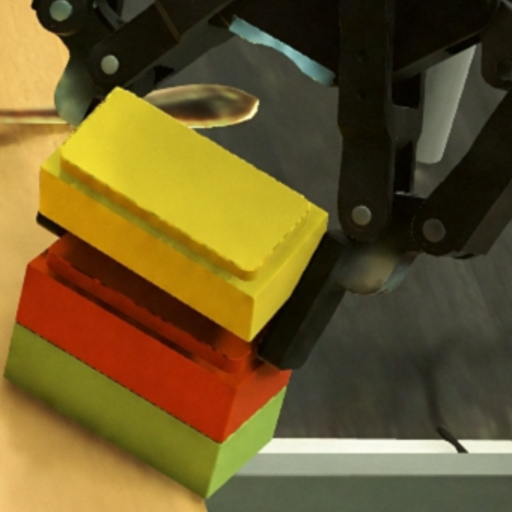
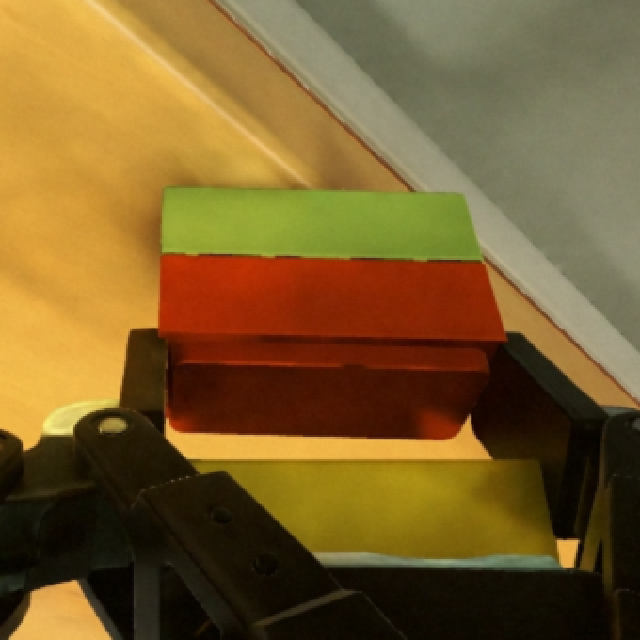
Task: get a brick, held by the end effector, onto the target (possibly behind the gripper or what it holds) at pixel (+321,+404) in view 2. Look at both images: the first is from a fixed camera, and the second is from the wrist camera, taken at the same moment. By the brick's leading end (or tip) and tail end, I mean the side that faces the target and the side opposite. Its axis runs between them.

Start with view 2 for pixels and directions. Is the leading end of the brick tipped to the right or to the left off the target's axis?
Right

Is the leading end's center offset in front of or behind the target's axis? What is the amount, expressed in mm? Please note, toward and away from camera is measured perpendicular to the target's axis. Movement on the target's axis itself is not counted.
0 mm

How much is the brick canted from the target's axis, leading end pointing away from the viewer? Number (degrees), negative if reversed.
-18

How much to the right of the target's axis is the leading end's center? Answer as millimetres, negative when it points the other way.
0
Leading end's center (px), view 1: (180,235)
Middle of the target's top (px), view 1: (169,281)
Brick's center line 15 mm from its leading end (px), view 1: (183,199)
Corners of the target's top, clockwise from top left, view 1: (42,249), (103,202), (295,313), (237,364)
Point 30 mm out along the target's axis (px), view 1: (192,188)
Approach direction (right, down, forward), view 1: [-0.19, 0.75, 0.63]
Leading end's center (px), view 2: (329,474)
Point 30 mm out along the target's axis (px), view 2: (339,557)
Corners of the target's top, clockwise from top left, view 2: (170,360), (497,369), (455,442), (168,433)
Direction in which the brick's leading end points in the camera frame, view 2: [0.00, -0.92, 0.39]
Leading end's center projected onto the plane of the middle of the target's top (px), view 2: (321,403)
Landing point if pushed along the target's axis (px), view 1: (169,281)

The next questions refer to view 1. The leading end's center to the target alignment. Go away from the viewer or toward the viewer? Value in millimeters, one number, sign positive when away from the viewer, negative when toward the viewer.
0

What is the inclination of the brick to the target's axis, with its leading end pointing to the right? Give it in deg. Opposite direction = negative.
6
